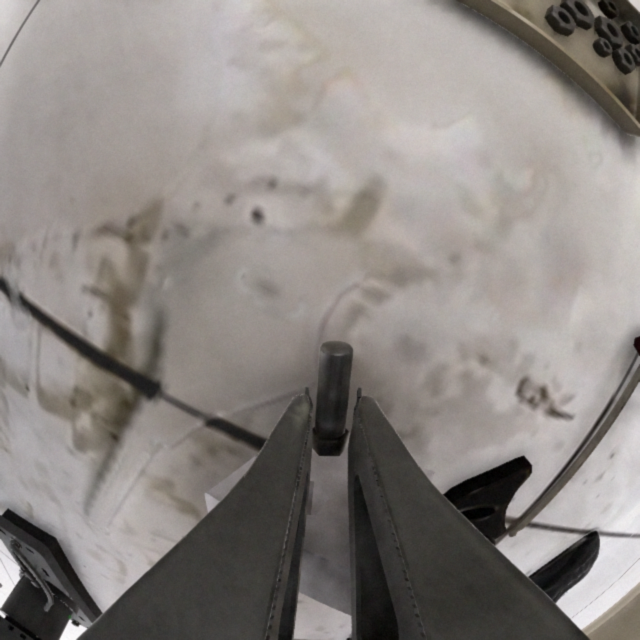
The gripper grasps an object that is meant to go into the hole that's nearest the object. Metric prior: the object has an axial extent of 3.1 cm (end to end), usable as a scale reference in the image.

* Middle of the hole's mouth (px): x=300, y=496
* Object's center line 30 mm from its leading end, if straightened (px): x=338, y=348
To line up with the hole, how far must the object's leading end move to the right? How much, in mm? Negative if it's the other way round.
-7
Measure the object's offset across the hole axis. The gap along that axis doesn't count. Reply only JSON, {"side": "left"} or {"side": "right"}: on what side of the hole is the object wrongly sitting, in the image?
{"side": "right"}
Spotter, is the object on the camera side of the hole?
No
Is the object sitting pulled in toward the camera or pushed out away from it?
Pushed out away from the camera, 5 mm.
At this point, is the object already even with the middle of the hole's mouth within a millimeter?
No
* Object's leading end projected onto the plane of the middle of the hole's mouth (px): x=323, y=488
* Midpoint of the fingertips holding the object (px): x=331, y=411
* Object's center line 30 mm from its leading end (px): x=336, y=351
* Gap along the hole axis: 17 mm
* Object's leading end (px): x=328, y=446
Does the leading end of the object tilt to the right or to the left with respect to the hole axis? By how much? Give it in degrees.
Right, 1 degree
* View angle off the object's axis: 49 degrees
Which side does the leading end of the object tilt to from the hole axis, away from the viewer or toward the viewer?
Away
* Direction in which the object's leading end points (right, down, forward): [-0.05, 0.95, 0.32]
